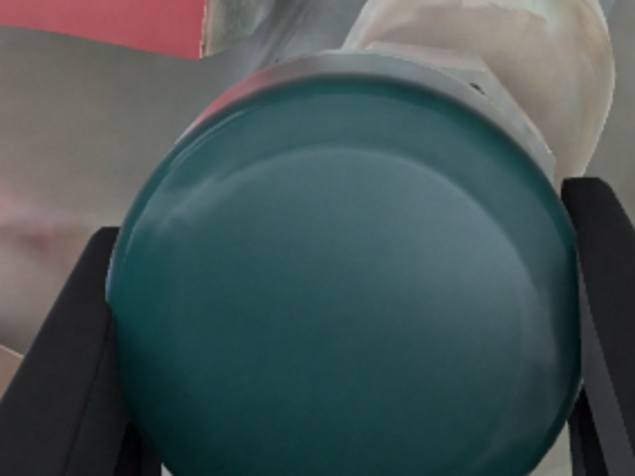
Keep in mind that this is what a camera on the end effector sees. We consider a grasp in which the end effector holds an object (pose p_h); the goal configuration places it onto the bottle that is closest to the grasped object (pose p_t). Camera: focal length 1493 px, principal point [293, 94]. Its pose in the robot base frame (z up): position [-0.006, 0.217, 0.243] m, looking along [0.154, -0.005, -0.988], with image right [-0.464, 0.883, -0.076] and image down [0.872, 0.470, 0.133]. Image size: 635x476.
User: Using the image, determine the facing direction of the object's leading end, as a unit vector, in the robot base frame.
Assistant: [0.01, -0.01, -1.00]
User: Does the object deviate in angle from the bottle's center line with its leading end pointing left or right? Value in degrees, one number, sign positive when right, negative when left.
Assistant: -1.0
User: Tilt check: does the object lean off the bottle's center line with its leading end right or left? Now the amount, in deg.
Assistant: Left, 1.0°
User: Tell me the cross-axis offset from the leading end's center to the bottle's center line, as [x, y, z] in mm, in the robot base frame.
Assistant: [-2.2, 4.7, 0.0]
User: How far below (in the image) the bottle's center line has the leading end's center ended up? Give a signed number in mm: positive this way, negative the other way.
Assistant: -0.3
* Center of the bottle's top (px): [411, 200]
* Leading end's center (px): [352, 253]
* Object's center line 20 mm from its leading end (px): [346, 316]
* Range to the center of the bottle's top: 15.4 cm
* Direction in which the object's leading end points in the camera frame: [0.06, -0.13, 0.99]
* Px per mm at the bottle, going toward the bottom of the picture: 9.6
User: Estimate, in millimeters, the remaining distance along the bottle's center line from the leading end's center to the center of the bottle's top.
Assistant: Unclear when looking along the axis: about 12 to 29 mm. A side view would help.
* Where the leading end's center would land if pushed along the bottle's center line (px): [360, 196]
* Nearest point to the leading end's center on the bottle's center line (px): [412, 257]
